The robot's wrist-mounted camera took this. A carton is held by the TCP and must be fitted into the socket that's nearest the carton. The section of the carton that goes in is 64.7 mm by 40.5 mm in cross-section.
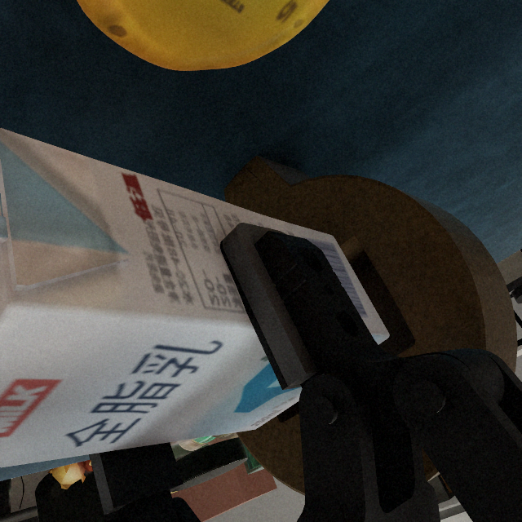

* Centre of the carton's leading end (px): (293, 335)
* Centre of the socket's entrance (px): (315, 333)
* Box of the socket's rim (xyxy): [238, 233, 419, 425]
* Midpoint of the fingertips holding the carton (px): (174, 319)
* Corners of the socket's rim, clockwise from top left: (238, 325), (356, 233), (419, 344), (278, 425)
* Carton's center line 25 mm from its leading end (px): (243, 332)
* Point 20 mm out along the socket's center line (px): (283, 335)
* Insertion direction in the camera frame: [0.66, 0.08, 0.74]
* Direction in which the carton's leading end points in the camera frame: [0.68, 0.15, 0.72]
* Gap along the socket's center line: 22 mm
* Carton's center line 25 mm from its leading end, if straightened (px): (244, 338)
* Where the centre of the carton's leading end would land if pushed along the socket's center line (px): (329, 333)
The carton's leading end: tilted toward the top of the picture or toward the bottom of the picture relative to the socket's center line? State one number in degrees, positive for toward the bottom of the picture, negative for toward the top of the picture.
+4
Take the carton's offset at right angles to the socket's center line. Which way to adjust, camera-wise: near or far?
Far.
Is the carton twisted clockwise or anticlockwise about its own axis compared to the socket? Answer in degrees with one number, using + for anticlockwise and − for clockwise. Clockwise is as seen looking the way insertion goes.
+3
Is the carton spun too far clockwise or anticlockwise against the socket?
anticlockwise
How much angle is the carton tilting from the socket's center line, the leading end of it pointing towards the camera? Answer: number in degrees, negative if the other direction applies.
+1
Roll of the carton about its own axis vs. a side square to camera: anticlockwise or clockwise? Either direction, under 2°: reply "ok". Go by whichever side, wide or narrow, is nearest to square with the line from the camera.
Anticlockwise
